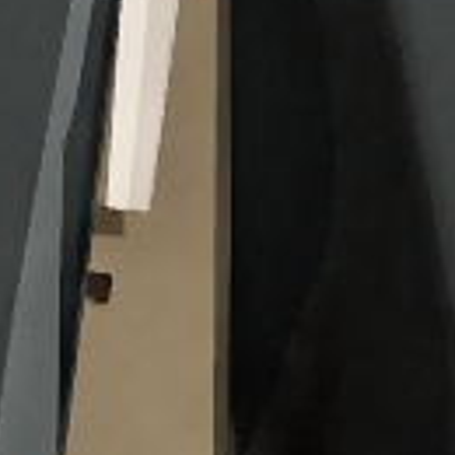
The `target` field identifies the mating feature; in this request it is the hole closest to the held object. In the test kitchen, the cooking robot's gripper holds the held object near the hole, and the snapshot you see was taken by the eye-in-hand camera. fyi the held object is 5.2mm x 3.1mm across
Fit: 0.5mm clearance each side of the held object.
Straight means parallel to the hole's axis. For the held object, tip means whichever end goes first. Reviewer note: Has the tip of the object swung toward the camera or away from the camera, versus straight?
The tip has swung 3.1° toward the camera.
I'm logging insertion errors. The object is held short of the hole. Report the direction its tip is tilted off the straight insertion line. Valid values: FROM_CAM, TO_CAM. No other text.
TO_CAM
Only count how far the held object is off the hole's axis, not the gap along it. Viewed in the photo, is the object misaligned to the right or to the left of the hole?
Right
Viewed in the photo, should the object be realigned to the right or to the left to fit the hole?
Left
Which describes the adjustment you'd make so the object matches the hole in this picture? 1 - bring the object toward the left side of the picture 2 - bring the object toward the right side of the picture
1
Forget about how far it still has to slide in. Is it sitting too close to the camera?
No
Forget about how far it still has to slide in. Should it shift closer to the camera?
Yes
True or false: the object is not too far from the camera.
False
